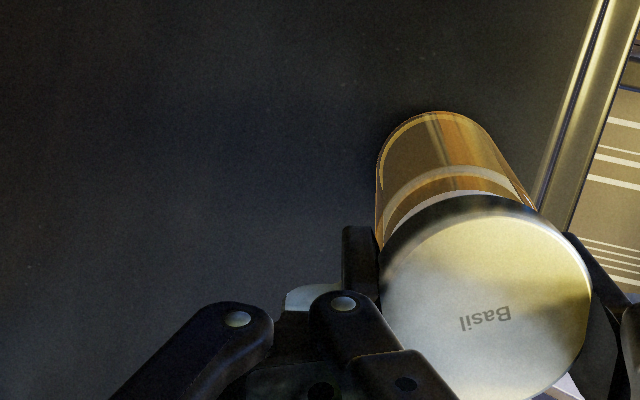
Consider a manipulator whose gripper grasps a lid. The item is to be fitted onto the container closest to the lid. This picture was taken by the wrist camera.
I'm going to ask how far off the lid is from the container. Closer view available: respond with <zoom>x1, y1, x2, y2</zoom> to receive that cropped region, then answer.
<zoom>280, 40, 640, 400</zoom>
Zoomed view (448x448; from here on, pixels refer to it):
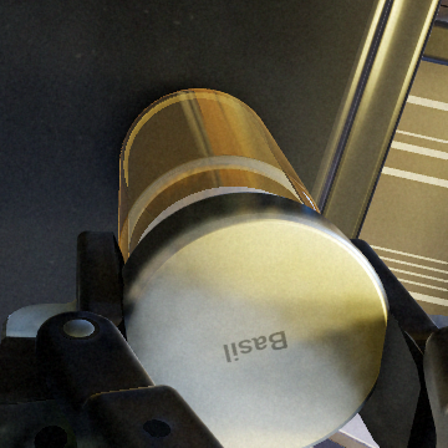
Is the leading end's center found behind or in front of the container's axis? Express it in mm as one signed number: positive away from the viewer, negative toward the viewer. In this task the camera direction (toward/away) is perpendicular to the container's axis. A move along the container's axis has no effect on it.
-2
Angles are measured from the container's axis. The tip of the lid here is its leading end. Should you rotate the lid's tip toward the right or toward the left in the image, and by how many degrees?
Toward the right, 5°
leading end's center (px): (238, 311)
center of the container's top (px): (223, 259)
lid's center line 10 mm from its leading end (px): (250, 337)
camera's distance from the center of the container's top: 18.0 cm
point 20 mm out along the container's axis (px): (234, 300)
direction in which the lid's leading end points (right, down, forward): [0.00, -0.29, 0.96]
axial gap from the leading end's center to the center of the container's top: 28 mm
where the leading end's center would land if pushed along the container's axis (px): (220, 250)
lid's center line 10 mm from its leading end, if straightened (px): (245, 338)
